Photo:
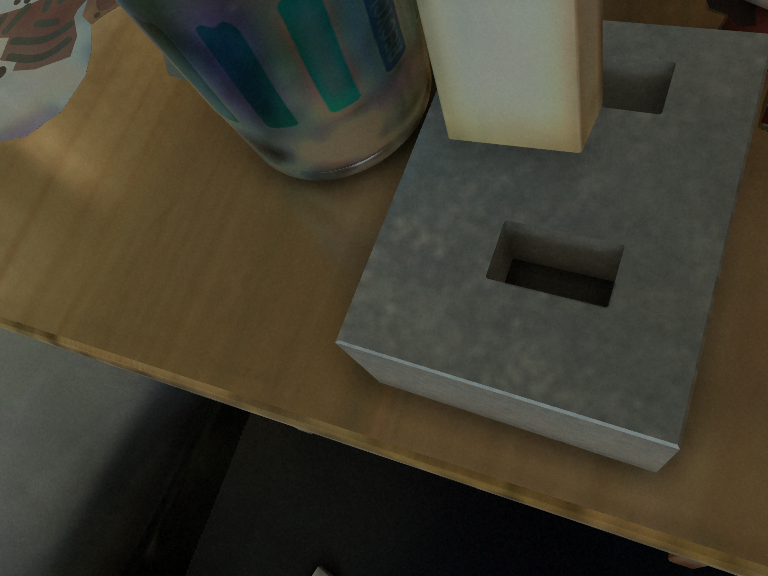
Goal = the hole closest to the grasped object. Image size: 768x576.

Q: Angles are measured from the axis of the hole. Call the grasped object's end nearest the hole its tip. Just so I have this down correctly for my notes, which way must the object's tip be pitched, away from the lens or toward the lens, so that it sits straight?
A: Away
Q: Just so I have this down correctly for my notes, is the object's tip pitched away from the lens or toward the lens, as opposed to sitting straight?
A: Toward
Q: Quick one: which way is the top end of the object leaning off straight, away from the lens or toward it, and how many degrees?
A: Away from the lens, 15.6°
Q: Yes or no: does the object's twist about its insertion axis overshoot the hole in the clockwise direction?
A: Yes
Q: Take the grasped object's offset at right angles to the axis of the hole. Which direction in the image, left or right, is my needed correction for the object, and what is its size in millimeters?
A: Right, 3.4 mm
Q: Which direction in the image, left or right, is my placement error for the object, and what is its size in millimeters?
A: Left, 3.4 mm
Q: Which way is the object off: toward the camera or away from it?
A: Away from the camera, 16.4 mm.
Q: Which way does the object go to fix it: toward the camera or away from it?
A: Toward the camera, 16.4 mm.
